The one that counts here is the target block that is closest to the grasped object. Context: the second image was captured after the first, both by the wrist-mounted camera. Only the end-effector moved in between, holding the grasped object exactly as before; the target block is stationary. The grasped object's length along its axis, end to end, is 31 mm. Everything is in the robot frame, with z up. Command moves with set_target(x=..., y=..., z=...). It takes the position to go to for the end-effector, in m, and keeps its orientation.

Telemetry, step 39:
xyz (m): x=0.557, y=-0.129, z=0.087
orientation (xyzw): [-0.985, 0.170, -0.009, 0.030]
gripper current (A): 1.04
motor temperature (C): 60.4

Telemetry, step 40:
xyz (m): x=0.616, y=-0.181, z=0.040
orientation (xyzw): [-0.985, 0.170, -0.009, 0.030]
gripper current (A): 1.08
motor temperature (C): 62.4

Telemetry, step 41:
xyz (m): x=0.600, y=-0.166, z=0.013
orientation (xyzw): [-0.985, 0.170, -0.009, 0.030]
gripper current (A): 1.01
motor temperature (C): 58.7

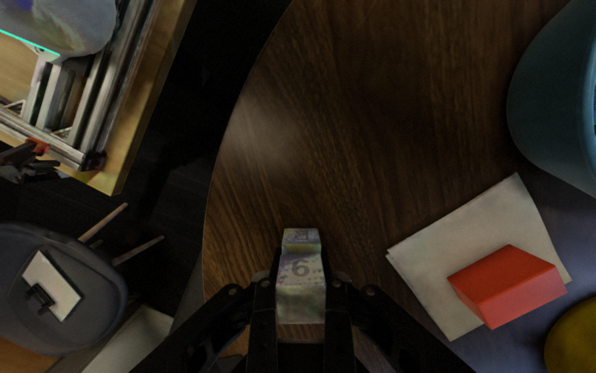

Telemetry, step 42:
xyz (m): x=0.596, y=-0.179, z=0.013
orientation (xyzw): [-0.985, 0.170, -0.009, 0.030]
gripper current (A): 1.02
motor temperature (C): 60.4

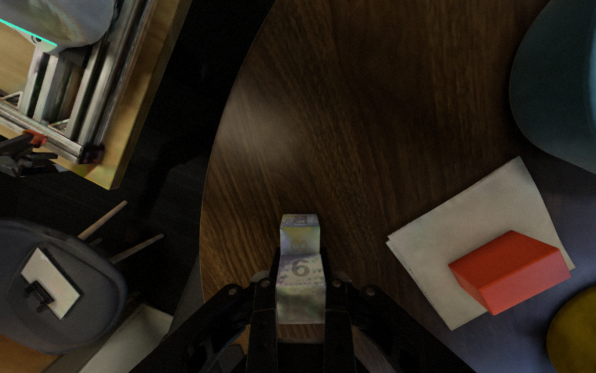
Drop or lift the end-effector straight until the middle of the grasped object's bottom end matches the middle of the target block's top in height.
set_target(x=0.596, y=-0.179, z=0.011)
